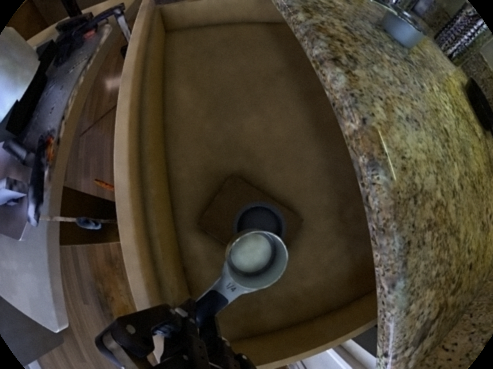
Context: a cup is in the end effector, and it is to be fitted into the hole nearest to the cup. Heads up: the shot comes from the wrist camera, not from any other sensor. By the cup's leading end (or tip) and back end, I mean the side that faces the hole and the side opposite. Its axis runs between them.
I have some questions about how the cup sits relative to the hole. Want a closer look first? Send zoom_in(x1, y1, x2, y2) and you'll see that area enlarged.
zoom_in(160, 140, 330, 310)
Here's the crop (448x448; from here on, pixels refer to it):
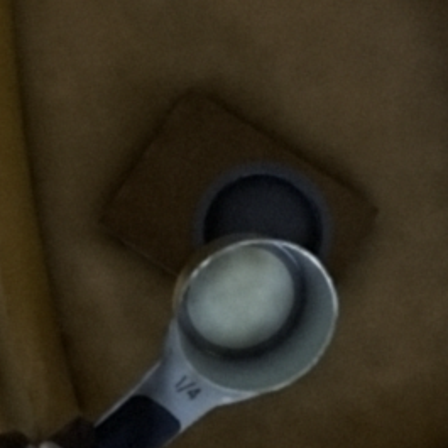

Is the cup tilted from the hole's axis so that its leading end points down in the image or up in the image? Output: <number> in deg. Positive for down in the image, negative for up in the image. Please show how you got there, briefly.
Leading end at (241, 298)
30 mm back along its center line: (262, 325)
If it were straight, that would be at (251, 309)
The difference has a component of 16.8 px down in the image
At about 2.88 px/mm, that's 16.8 / 2.88 = 5.8 mm
Its back end leans asin(5.8 / 30) = 11° that way, so its leading end points up in the image
=> -11

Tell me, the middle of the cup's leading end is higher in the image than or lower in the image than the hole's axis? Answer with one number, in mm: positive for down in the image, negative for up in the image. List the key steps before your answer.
Leading end at (241, 298), hole at (264, 231)
Gap along the axis ≈ 40.0 mm
Pushed straight in, it lands at (231, 287)
Its miss has a component of 55.3 px down in the image
Scale that way ≈ 2.12 px/mm
Offset = 55.3 / 2.12 = 26.1 mm
=> 26.1

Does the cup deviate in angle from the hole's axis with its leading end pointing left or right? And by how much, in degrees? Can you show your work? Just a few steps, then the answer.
Leading end at (241, 298)
30 mm back along its center line: (262, 325)
If it were straight, that would be at (251, 309)
The difference has a component of 11.1 px right
At about 2.96 px/mm, that's 11.1 / 2.96 = 3.8 mm
Its back end leans asin(3.8 / 30) = 7° that way, so its leading end points left
=> 7° left

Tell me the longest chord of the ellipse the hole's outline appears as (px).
120

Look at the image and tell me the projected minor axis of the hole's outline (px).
118

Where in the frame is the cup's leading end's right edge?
(305, 293)

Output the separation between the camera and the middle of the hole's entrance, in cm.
24.8 cm

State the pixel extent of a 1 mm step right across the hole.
2.1

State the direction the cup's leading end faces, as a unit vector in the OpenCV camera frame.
[-0.21, 0.01, 0.98]
